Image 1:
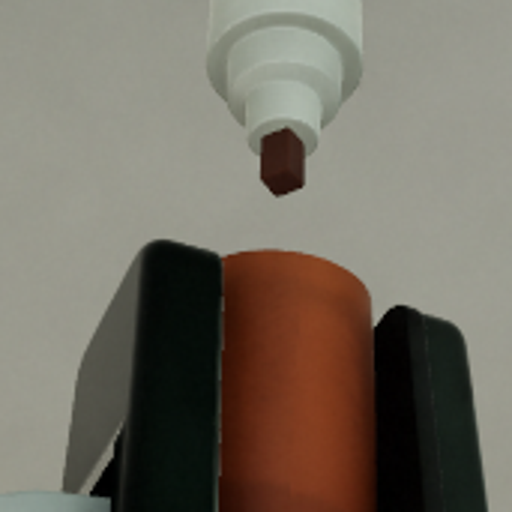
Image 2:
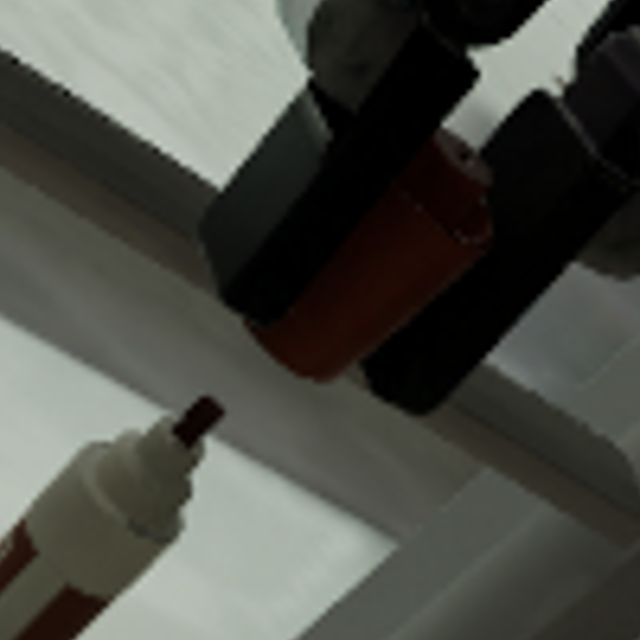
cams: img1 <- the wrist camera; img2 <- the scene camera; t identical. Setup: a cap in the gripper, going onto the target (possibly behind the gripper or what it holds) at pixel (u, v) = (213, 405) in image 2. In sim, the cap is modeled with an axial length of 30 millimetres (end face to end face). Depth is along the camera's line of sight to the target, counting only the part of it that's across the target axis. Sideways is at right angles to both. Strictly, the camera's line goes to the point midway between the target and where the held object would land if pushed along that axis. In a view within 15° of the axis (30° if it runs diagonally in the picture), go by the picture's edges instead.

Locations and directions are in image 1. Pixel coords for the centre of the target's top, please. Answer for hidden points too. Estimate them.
[282, 184]

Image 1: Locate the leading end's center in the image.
[277, 299]

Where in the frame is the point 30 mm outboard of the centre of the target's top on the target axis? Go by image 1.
[276, 446]

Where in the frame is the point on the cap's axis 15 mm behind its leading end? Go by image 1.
[267, 447]

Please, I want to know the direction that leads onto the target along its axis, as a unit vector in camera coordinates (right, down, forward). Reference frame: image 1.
[0.00, -0.71, 0.71]

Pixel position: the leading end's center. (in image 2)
[286, 326]

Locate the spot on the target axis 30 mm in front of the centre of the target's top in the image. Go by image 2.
[373, 237]

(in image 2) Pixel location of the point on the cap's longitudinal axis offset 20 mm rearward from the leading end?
[399, 216]

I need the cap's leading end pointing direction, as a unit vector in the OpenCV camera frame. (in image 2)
[-0.56, 0.57, 0.60]

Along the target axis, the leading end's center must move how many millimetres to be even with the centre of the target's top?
14.5 mm

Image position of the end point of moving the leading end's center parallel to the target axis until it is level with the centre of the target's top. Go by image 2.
[212, 404]

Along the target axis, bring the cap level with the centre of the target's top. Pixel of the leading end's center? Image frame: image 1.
[280, 183]

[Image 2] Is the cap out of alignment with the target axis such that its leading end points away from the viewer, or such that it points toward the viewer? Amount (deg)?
4.9 degrees away

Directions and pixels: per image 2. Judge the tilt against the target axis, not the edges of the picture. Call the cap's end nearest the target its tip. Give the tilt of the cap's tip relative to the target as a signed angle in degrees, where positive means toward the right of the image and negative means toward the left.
-2.3°

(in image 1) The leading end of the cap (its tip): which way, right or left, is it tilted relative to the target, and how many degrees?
Right, 2.4°

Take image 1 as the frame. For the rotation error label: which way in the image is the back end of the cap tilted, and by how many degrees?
Left, 2.4°
